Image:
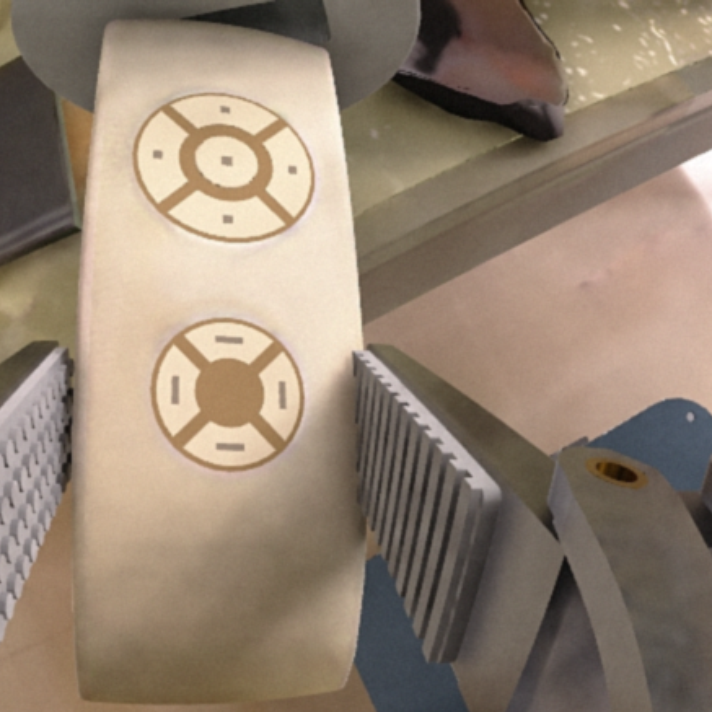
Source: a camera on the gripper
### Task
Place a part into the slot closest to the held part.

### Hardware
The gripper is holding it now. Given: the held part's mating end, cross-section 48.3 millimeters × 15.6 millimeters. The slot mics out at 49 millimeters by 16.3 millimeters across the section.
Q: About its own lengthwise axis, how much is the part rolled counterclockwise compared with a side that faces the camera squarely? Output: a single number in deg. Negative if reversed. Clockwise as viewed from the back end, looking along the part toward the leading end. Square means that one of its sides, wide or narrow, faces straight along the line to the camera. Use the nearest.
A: -12
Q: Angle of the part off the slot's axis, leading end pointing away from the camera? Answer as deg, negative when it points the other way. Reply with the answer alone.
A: +2
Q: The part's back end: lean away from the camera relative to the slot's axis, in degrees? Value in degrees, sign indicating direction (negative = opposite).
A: -2
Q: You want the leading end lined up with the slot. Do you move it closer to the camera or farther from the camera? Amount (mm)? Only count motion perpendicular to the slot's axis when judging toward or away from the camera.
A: 0 mm
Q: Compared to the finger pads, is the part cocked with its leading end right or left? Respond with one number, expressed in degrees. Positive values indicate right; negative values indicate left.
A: 0
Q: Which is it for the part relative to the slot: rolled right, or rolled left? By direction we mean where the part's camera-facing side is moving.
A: Right
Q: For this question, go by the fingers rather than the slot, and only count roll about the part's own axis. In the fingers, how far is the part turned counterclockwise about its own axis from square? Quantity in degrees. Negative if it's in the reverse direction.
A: -10
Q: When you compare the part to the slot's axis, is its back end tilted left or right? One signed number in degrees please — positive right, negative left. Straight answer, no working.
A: -1
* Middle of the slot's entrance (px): (216, 36)
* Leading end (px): (216, 41)
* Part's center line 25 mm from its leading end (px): (216, 129)
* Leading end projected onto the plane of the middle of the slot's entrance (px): (215, 35)
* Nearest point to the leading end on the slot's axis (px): (216, 42)
